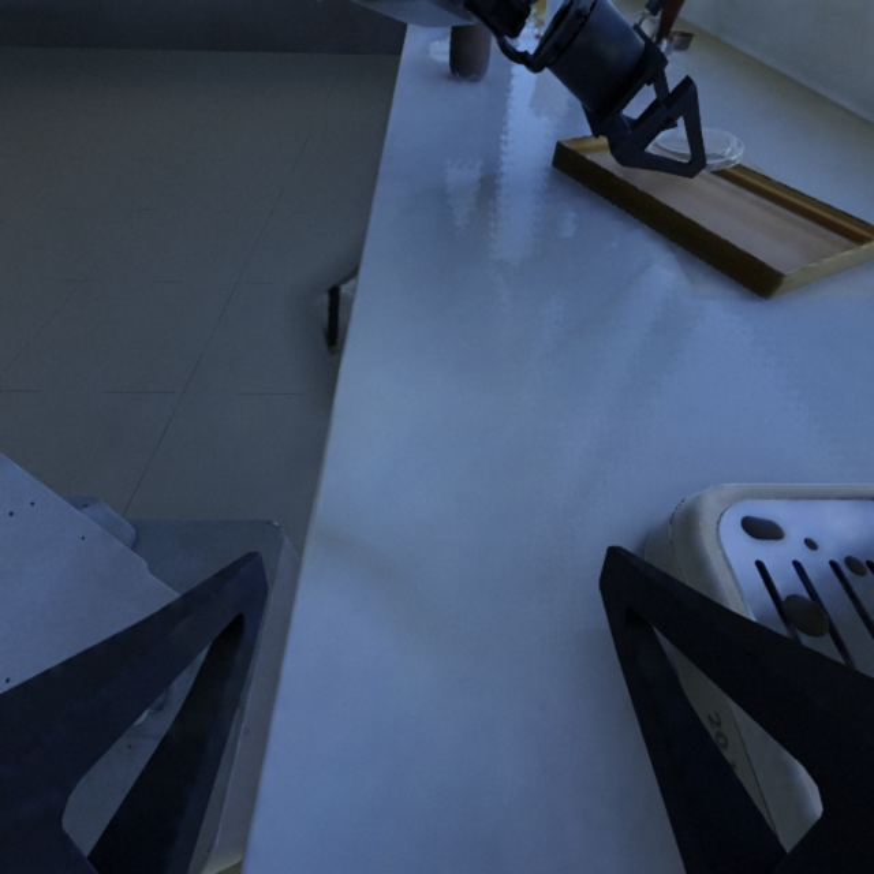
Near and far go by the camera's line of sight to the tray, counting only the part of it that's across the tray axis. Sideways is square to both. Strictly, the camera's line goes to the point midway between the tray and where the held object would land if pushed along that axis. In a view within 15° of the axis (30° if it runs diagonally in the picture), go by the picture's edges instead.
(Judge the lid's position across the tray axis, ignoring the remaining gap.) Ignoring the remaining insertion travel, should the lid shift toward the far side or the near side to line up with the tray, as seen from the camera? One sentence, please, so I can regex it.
It should shift toward the near side.

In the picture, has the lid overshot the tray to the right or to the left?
It has overshot to the left.

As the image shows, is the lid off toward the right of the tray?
No

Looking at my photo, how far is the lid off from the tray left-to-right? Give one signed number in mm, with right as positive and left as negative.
-21.7 mm

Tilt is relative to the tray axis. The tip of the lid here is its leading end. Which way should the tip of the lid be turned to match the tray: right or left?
Left
